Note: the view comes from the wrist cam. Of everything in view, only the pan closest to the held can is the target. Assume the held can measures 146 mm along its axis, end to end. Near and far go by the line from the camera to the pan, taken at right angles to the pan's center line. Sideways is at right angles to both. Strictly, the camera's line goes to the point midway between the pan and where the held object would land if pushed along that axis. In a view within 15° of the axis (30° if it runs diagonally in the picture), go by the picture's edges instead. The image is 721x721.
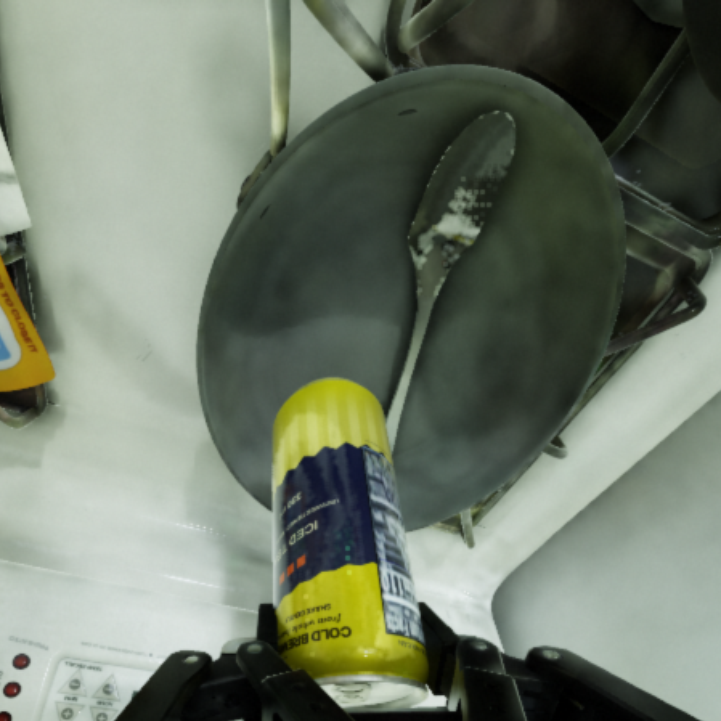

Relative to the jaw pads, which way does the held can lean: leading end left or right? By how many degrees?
1° right
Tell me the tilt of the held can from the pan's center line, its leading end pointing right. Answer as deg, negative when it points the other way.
2
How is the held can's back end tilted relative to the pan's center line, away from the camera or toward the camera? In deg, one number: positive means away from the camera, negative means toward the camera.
11
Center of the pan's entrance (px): x=388, y=392
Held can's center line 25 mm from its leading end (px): x=329, y=455
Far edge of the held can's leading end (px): x=336, y=454
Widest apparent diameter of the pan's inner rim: 480 px
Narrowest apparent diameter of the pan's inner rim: 373 px
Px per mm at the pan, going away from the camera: 1.8
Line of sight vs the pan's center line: 27°
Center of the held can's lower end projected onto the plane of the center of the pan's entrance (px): x=324, y=400
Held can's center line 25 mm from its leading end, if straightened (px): x=329, y=446
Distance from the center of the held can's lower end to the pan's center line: 34.1 mm
